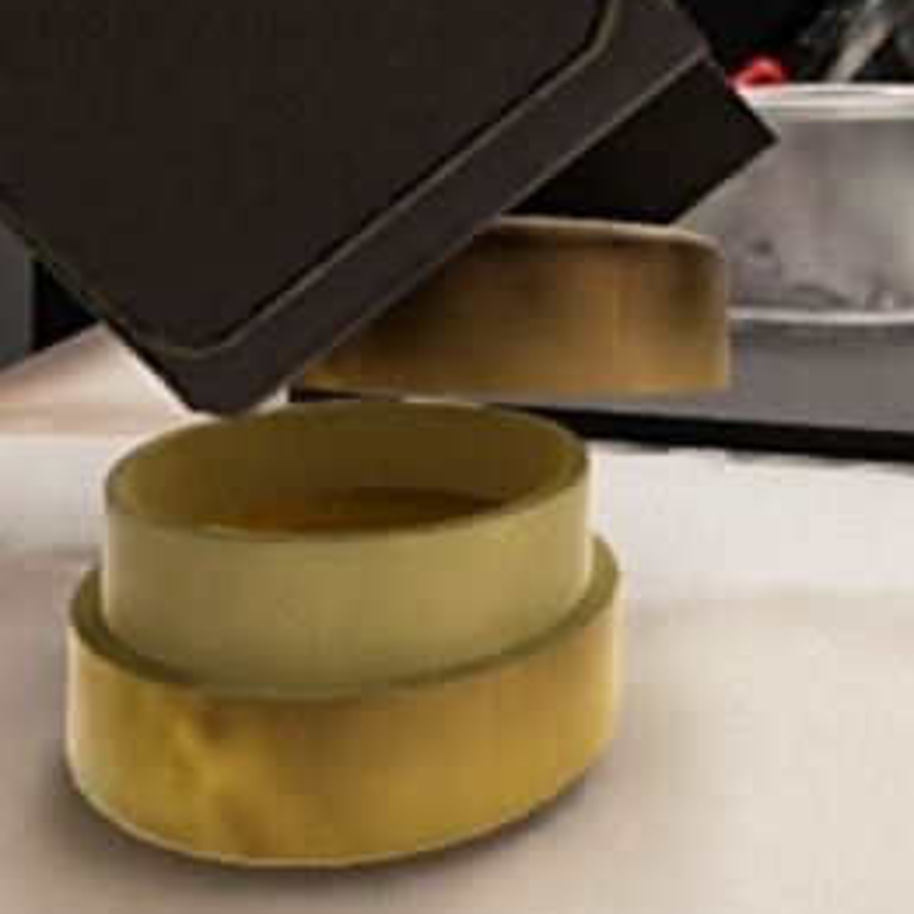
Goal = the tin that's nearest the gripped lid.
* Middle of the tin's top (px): (355, 456)
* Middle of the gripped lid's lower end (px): (459, 378)
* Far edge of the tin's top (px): (363, 396)
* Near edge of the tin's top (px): (343, 542)
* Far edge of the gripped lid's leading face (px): (448, 368)
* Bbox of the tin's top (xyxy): [106, 396, 589, 541]
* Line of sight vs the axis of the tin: 74 degrees
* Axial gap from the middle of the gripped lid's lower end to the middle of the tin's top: 4.7 mm
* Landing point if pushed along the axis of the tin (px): (458, 464)
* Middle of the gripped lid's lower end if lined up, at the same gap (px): (355, 372)

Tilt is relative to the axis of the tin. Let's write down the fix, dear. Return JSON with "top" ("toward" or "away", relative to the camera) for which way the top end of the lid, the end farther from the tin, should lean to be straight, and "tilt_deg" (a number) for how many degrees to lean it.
{"top": "toward", "tilt_deg": 11}

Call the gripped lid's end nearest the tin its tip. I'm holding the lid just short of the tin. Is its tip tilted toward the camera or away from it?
Toward the camera.

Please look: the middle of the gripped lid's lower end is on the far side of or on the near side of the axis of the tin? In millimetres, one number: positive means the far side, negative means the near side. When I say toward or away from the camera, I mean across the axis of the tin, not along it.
-2.3
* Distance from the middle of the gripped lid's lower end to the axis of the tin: 6.2 mm
